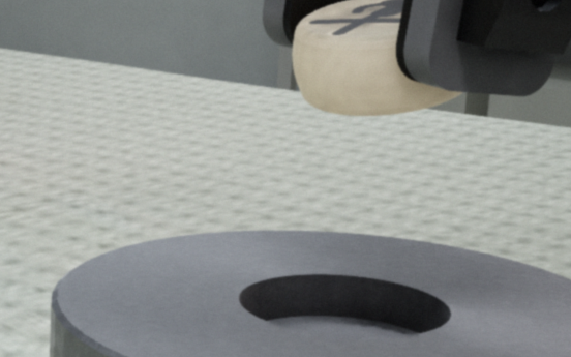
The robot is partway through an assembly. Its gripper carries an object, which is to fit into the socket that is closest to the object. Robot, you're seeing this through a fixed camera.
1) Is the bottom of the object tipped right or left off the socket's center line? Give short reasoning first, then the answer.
Bottom at (387, 90)
10 mm back along its center line: (381, 20)
If it were straight, that would be at (394, 18)
The difference has a component of 12.3 px left
At about 7.4 px/mm, that's 12.3 / 7.4 = 1.7 mm
Its rear end leans asin(1.7 / 10) = 10° that way, so its bottom points right
Answer: Right
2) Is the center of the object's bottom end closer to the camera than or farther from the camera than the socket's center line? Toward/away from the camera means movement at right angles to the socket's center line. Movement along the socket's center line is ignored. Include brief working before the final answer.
Bottom at (387, 90), socket at (344, 304)
Gap along the axis ≈ 30.3 mm
Pushed straight in, it lands at (369, 300)
Its miss has a component of 5.9 px farther from the camera
Scale that way ≈ 2.02 px/mm
Offset = 5.9 / 2.02 = 2.9 mm
Answer: Farther
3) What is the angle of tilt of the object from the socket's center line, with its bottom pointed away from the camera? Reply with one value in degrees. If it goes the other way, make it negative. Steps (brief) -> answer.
If it were straight, the object would be seen about 80° from end-on
It's seen about 72° from end-on
Its rear end leans 80 - 72 = 8° closer to the camera, so its bottom points farther from the camera
Answer: 8
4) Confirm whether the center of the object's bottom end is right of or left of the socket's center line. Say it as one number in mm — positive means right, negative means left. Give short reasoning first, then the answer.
Bottom at (387, 90), socket at (344, 304)
Gap along the axis ≈ 30.3 mm
Pushed straight in, it lands at (369, 300)
Its miss has a component of 25.1 px right
Scale that way ≈ 7.07 px/mm
Offset = 25.1 / 7.07 = 3.6 mm
Answer: 3.6
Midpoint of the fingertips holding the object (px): (407, 16)
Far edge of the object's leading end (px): (387, 65)
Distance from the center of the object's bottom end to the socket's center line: 4.6 mm
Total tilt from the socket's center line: 12 degrees
